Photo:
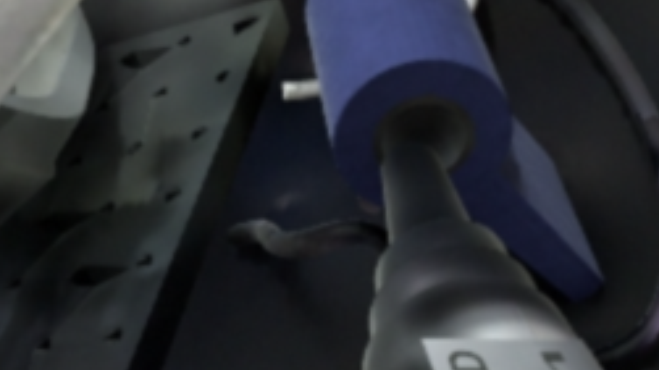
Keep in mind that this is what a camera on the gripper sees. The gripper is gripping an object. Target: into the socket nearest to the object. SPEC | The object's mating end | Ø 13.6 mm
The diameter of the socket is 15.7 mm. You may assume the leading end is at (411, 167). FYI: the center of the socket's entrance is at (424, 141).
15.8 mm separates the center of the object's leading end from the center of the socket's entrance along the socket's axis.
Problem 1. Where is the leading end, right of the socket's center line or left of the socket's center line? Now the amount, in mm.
4 mm left

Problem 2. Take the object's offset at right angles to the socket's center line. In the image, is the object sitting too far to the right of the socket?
No

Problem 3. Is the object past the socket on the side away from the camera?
No

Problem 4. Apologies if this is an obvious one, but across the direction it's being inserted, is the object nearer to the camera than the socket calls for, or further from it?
nearer

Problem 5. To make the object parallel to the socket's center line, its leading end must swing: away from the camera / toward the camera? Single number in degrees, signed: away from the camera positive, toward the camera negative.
-4

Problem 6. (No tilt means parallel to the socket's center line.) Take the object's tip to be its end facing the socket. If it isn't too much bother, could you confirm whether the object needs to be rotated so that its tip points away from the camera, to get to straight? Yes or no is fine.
No
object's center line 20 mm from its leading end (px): (432, 238)
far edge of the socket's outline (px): (433, 174)
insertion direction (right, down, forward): [-0.21, -0.74, 0.63]
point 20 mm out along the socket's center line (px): (445, 210)
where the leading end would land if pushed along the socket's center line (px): (396, 114)
